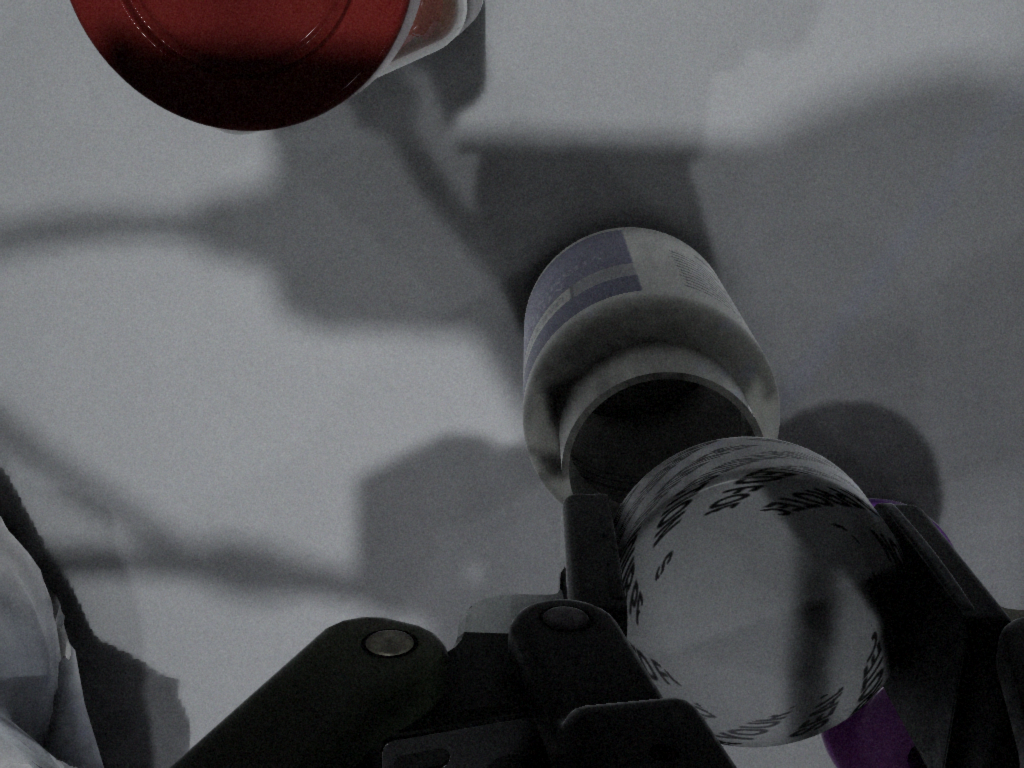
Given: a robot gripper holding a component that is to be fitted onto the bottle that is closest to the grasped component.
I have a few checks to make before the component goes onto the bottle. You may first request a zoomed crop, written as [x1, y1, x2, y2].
[440, 290, 900, 750]
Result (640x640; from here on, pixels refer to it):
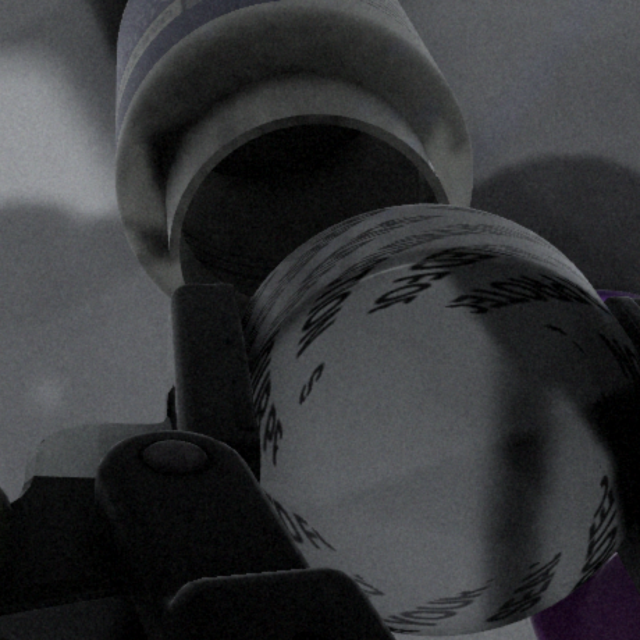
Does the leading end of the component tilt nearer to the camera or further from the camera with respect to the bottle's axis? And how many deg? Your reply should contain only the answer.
4° further
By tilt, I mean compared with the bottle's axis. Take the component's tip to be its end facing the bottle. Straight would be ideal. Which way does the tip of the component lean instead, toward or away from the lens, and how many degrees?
Away from the lens, 4°
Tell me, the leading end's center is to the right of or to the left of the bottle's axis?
right
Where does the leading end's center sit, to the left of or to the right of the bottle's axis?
right
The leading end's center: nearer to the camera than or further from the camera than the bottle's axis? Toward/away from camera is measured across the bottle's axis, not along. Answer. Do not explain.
further
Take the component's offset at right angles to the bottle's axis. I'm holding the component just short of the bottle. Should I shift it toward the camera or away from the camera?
I should shift it toward the camera.
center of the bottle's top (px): (312, 248)
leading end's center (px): (415, 380)
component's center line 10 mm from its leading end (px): (433, 423)
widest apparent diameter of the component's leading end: 385 px
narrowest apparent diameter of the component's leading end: 348 px
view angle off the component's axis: 26°
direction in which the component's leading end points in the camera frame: [0.02, -0.27, 0.96]
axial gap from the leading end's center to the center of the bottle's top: 26.3 mm
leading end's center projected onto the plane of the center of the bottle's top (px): (378, 272)
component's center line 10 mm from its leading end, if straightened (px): (433, 430)
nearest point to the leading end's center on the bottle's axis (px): (340, 353)
